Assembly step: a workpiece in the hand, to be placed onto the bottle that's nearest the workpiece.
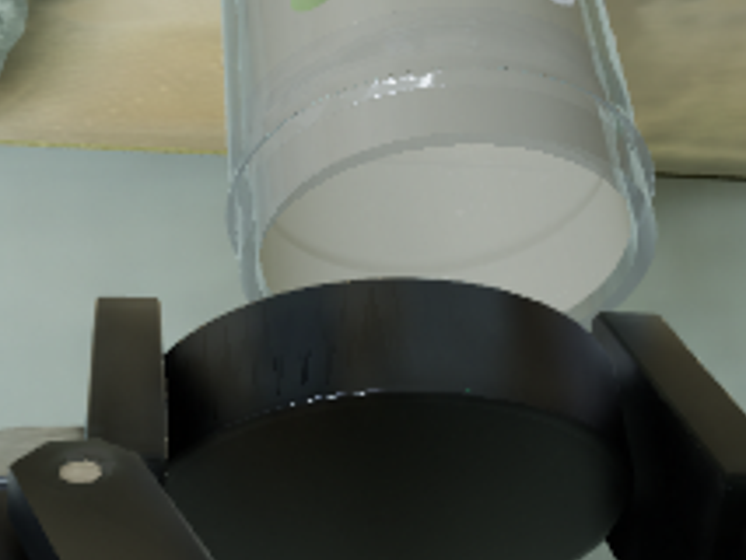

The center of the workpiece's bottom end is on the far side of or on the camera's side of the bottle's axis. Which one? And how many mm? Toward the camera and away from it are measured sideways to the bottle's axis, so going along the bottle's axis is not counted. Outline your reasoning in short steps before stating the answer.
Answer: Leading end at (370, 408), bottle at (443, 264)
Gap along the axis ≈ 15.4 mm
Pushed straight on, it lands at (358, 291)
Its miss has a component of 18.0 px away from the camera
Scale that way ≈ 5.04 px/mm
Offset = 18.0 / 5.04 = 3.6 mm
Answer: Far side, 3.6 mm
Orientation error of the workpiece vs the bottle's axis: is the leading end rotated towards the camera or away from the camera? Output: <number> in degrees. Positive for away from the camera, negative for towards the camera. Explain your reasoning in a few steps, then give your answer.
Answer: If it were straight, the workpiece would be seen about 60° from end-on
It's seen about 61° from end-on
Its rear end leans 61 - 60 = 1° away from the camera, so its leading end points towards the camera
Answer: -1
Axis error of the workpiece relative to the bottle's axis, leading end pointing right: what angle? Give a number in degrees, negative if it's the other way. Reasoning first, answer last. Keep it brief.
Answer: Leading end at (370, 408)
10 mm back along its center line: (380, 492)
If it were straight, that would be at (380, 492)
The difference has a component of 0.4 px right
At about 9.73 px/mm, that's 0.4 / 9.73 = 0.0 mm
Its rear end leans asin(0.0 / 10) = 0° that way
Answer: 0
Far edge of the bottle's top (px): (453, 371)
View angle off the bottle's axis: 55°
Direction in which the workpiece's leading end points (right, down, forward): [0.03, -0.78, 0.63]
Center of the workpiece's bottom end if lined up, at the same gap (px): (461, 382)
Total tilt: 1°
